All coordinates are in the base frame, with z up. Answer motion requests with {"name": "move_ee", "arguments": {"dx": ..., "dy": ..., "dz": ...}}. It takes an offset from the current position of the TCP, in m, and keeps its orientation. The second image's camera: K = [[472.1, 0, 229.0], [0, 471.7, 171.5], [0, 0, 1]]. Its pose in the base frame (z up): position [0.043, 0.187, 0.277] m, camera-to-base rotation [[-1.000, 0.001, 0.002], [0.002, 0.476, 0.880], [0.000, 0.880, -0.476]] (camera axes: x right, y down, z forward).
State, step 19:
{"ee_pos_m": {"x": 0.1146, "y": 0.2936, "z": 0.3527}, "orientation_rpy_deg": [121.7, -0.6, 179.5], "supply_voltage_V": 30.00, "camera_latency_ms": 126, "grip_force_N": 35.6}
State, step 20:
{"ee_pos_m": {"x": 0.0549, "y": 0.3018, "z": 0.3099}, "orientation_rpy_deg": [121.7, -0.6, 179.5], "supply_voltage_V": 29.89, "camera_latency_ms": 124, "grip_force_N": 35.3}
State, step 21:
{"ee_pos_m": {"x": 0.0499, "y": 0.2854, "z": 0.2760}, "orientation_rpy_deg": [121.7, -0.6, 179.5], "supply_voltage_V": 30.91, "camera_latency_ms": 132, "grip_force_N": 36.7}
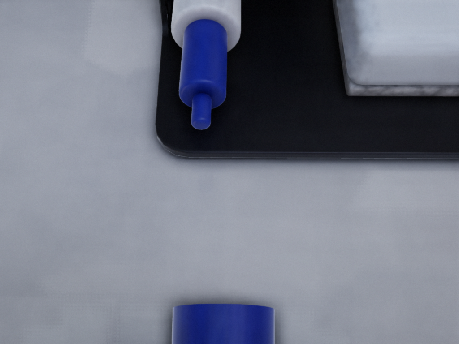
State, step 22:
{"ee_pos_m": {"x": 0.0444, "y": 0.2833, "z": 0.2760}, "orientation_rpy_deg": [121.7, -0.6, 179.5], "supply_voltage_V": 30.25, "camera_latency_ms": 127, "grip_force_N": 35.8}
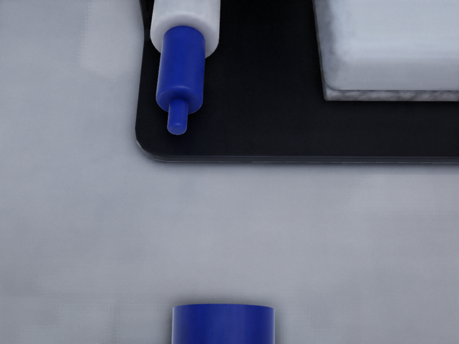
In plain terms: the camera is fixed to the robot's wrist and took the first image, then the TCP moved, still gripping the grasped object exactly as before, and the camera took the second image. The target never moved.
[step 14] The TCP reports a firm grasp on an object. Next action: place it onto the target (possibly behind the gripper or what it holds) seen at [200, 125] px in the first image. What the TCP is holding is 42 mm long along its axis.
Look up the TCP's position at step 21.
{"x": 0.0499, "y": 0.2854, "z": 0.2760}
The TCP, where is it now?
{"x": 0.0444, "y": 0.2833, "z": 0.2760}
